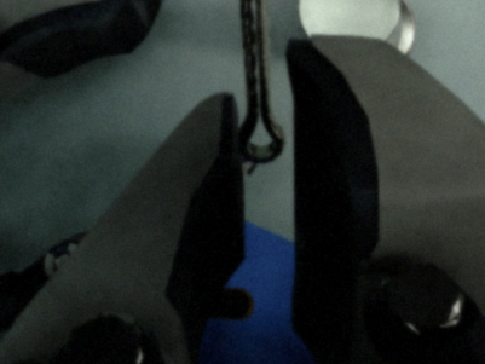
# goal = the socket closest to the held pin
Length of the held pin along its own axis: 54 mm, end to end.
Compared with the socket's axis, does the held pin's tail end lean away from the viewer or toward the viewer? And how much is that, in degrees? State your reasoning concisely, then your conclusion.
Leading end at (262, 161)
20 mm back along its center line: (256, 49)
If it were straight, that would be at (279, 51)
The difference has a component of 0.6 px away from the viewer
At about 3.2 px/mm, that's 0.6 / 3.2 = 0.2 mm
Its tail end leans asin(0.2 / 20) = 1° that way, so its leading end points toward the viewer
Answer: away, 1°

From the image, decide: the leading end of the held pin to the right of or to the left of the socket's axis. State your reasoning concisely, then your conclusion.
Leading end at (262, 161), socket at (219, 302)
Gap along the axis ≈ 29.9 mm
Pushed straight in, it lands at (240, 296)
Its miss has a component of 20.5 px to the right
Scale that way ≈ 5.65 px/mm
Offset = 20.5 / 5.65 = 3.6 mm
Answer: right

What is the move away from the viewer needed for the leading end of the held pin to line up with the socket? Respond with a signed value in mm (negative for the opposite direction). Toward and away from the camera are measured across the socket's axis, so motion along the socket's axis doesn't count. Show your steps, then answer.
Leading end at (262, 161), socket at (219, 302)
Gap along the axis ≈ 29.9 mm
Pushed straight in, it lands at (240, 296)
Its miss has a component of 8.9 px away from the viewer
Scale that way ≈ 4.1 px/mm
Offset = 8.9 / 4.1 = 2.2 mm
Answer: -2.2

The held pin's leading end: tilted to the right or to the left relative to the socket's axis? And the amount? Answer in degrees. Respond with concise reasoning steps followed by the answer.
Leading end at (262, 161)
20 mm back along its center line: (256, 49)
If it were straight, that would be at (279, 51)
The difference has a component of 23.2 px to the left
At about 6.84 px/mm, that's 23.2 / 6.84 = 3.4 mm
Its tail end leans asin(3.4 / 20) = 10° that way, so its leading end points to the right
Answer: right, 10°
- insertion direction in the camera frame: [-0.17, 0.83, 0.53]
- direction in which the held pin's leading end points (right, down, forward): [0.00, 0.85, 0.53]
